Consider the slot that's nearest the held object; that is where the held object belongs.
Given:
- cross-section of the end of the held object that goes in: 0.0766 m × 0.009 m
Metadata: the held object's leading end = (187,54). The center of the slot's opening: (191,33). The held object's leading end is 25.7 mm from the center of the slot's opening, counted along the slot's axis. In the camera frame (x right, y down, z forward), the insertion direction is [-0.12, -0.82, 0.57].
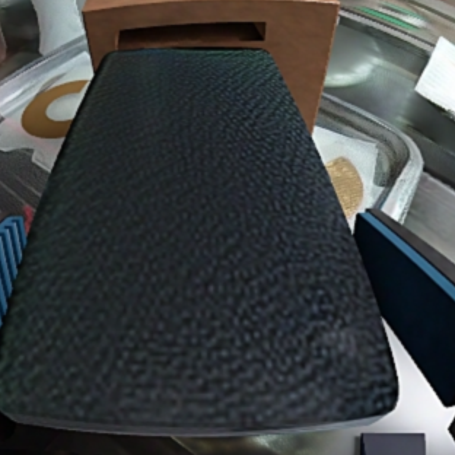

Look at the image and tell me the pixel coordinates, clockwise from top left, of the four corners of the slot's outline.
(113,30), (266,21), (264,41), (116,50)

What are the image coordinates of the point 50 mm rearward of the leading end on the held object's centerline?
(187,105)

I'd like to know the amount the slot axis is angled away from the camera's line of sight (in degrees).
24 degrees

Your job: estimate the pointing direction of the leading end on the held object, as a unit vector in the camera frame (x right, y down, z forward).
[-0.03, -0.77, 0.64]

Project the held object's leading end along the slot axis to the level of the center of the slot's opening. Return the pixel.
(183,33)

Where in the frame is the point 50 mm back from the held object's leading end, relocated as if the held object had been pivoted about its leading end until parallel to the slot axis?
(199,114)

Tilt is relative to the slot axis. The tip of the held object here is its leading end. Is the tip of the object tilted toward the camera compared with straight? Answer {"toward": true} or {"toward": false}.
{"toward": false}

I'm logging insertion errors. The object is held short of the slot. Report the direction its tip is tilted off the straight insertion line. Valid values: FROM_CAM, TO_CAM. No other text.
FROM_CAM

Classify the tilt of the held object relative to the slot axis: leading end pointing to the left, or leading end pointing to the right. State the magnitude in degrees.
Right, 4 degrees

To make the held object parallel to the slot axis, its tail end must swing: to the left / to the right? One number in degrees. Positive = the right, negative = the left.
4
